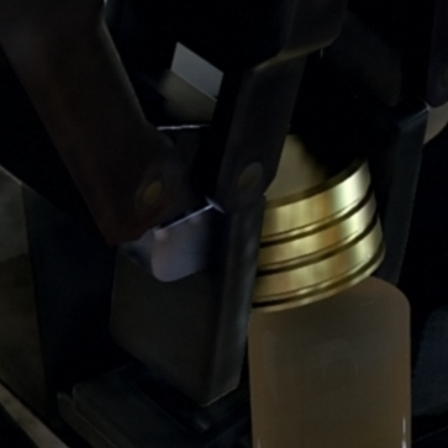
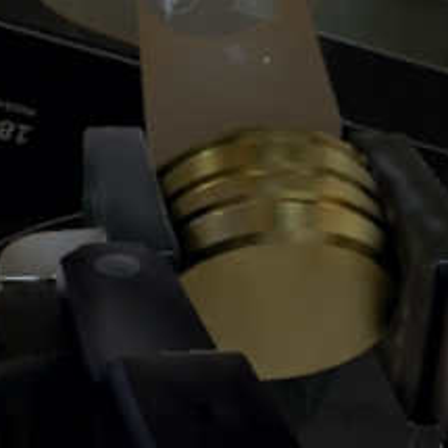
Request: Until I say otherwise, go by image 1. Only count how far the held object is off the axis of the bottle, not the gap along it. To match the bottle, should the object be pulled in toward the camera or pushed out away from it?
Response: Pulled in
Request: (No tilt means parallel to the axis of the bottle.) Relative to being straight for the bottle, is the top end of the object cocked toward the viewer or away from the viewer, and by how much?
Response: Away from the viewer, 6°
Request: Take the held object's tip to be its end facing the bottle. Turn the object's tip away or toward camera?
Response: away
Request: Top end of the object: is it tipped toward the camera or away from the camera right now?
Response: away
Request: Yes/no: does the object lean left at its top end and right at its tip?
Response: yes
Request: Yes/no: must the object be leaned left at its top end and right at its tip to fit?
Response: no
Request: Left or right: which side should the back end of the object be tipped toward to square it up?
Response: Right
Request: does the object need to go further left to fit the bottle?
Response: no
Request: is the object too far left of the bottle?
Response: yes
